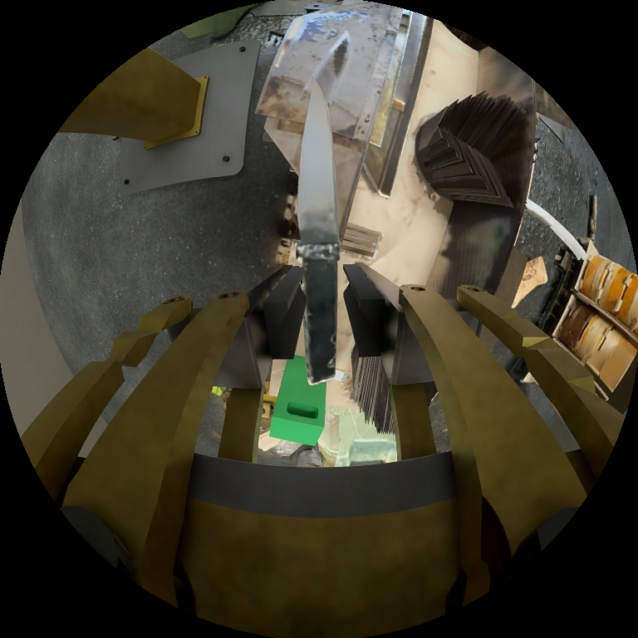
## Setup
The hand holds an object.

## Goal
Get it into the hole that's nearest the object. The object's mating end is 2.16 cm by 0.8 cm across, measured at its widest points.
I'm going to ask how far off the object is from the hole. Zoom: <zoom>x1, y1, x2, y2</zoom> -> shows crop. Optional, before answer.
<zoom>180, 270, 380, 470</zoom>
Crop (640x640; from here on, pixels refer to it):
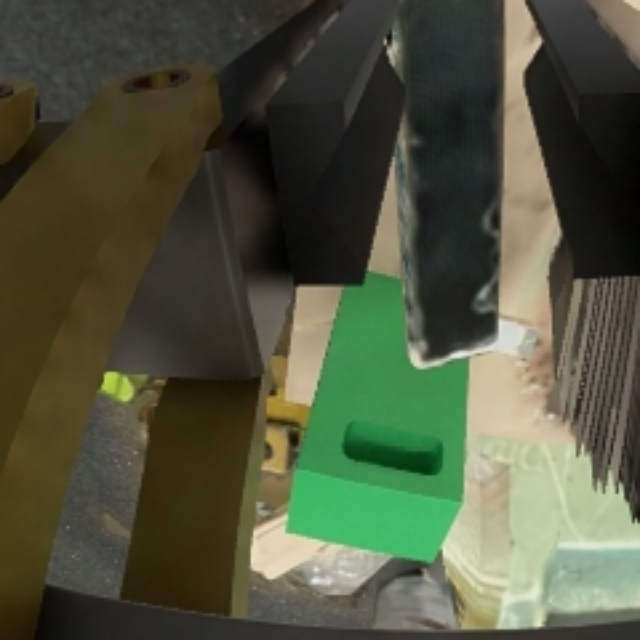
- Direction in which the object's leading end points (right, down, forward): [0.02, 0.88, 0.47]

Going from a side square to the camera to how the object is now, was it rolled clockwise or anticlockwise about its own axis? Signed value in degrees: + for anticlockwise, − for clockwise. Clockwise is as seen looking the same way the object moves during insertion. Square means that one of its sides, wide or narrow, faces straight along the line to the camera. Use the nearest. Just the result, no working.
18

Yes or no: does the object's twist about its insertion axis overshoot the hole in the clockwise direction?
No

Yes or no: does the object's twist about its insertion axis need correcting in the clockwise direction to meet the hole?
Yes

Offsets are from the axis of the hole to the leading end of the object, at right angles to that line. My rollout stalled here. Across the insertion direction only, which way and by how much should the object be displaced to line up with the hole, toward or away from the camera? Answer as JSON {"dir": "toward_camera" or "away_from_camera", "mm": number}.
{"dir": "toward_camera", "mm": 5}

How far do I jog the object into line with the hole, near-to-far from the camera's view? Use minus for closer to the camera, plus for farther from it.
-5 mm

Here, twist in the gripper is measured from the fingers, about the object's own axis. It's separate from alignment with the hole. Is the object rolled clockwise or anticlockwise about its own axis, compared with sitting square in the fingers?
Anticlockwise
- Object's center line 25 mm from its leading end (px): x=451, y=271

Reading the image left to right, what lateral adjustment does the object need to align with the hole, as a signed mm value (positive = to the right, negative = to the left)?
-6 mm
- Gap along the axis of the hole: 36 mm
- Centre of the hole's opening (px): x=393, y=448
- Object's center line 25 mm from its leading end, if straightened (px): x=481, y=276

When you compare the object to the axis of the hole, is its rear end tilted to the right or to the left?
Left

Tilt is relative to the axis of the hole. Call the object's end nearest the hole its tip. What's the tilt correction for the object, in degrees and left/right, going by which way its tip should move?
15° left
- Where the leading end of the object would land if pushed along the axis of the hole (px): x=420, y=442
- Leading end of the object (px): x=453, y=354
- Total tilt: 15°
